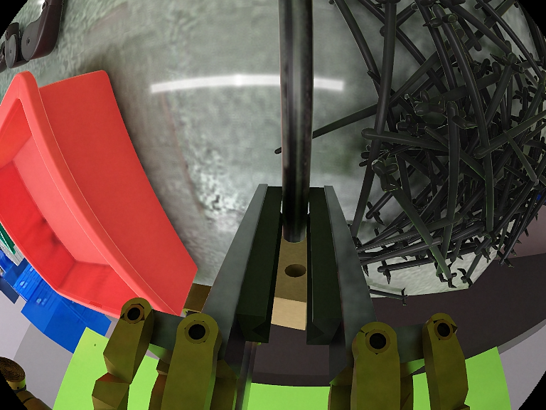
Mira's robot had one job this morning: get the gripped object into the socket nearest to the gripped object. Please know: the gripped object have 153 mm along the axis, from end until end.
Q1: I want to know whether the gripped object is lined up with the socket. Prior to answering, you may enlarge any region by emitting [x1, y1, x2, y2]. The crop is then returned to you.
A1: [200, 170, 370, 340]
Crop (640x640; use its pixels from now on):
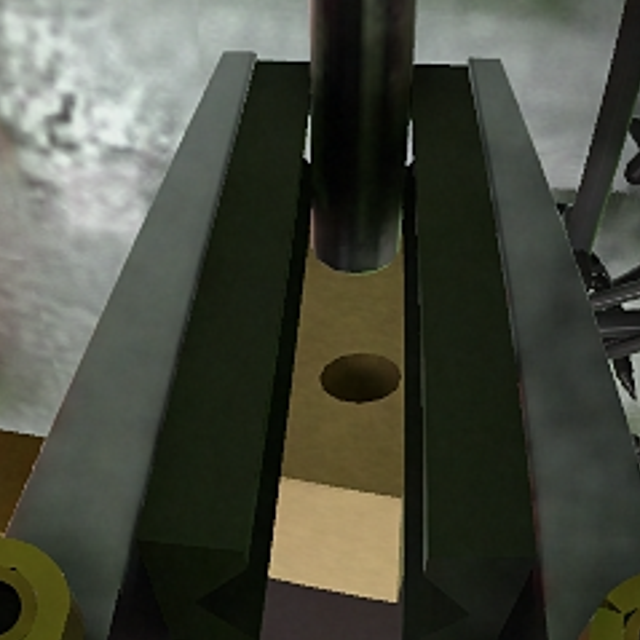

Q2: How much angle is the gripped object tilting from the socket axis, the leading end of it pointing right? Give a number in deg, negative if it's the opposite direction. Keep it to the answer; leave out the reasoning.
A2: -4.0

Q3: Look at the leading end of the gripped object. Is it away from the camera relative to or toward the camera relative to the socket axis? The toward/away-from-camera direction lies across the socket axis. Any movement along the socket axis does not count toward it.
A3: Toward

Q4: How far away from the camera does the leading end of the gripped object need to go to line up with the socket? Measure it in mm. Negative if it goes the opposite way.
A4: +3.7

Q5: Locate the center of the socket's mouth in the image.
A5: [360, 377]

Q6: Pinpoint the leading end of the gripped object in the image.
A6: [355, 255]

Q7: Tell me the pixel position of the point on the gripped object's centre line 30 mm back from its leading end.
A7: [361, 80]

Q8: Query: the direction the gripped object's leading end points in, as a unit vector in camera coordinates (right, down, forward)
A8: [0.03, 0.81, 0.58]

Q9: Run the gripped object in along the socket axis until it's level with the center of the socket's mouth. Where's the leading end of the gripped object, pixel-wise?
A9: [361, 394]
